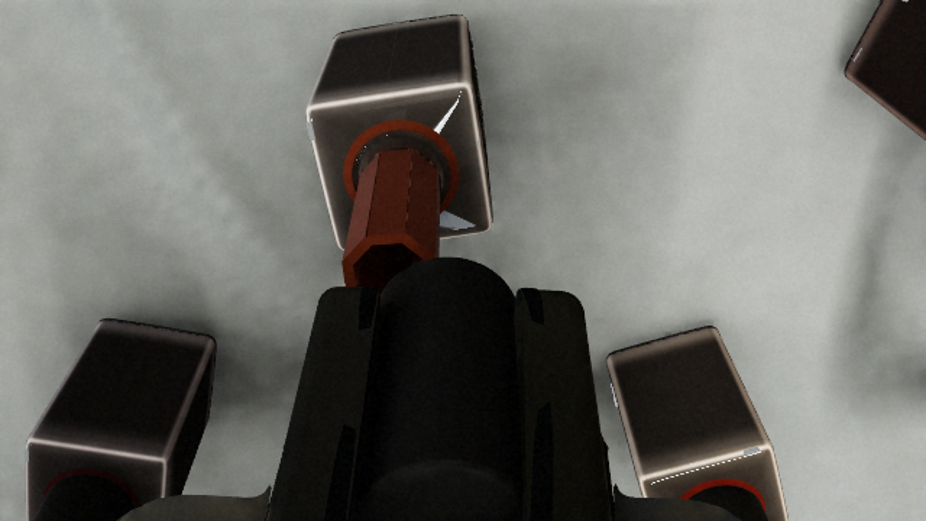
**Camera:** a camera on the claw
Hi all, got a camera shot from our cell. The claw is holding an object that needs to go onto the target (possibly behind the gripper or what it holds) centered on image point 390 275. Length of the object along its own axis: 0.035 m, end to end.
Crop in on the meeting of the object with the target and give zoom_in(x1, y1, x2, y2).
zoom_in(220, 41, 700, 521)
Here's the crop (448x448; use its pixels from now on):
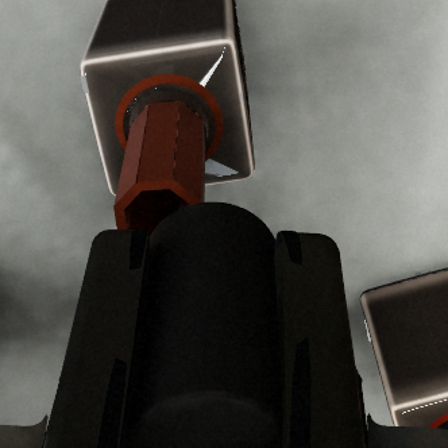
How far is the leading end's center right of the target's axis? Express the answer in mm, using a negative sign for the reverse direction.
7.3
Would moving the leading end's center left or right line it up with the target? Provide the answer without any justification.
Left
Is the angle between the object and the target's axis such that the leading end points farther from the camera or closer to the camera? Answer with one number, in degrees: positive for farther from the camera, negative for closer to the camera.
-1
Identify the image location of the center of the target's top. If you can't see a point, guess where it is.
(158, 219)
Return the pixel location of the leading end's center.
(212, 258)
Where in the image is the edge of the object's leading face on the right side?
(278, 262)
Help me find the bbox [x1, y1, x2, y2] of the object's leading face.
[146, 200, 278, 312]
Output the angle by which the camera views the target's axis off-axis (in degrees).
30°
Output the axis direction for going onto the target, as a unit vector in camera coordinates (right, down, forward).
[-0.02, -0.48, 0.88]
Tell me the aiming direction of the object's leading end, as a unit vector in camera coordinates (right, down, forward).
[-0.01, -0.49, 0.87]
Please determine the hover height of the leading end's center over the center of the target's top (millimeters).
10.1 mm
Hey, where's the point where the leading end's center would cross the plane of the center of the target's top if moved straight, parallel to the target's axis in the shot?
(212, 219)
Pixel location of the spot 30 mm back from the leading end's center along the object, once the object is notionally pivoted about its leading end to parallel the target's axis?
(212, 424)
